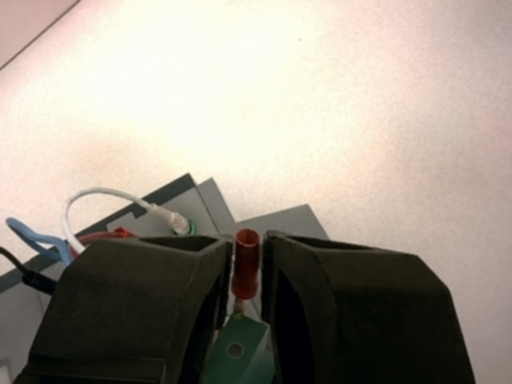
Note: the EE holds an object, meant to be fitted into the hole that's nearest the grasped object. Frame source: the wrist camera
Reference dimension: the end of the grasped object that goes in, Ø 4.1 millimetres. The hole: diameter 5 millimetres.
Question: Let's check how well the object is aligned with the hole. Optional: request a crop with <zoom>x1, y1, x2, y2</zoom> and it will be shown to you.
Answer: <zoom>140, 250, 270, 380</zoom>
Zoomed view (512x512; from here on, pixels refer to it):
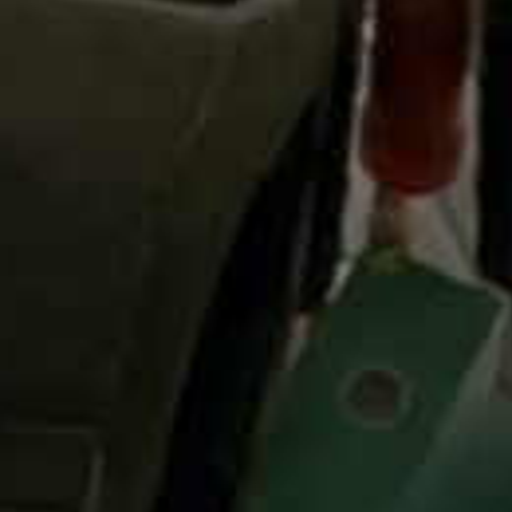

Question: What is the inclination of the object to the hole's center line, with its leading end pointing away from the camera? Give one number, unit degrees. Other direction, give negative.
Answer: 3

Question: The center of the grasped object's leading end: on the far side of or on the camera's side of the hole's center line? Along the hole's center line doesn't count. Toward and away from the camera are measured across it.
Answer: Far side

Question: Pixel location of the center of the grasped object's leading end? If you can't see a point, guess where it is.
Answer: x=386, y=264

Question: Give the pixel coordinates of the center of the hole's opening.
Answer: x=374, y=395

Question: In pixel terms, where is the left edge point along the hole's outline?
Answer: x=344, y=393

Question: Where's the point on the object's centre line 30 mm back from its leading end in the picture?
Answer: x=403, y=72

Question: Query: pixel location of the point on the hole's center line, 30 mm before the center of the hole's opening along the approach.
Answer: x=389, y=200

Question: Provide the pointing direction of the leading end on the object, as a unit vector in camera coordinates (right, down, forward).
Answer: [-0.07, 0.68, 0.73]

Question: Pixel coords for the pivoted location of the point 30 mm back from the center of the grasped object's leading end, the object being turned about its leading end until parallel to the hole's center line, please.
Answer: x=402, y=55

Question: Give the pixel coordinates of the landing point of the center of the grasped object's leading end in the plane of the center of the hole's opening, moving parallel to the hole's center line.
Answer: x=384, y=291
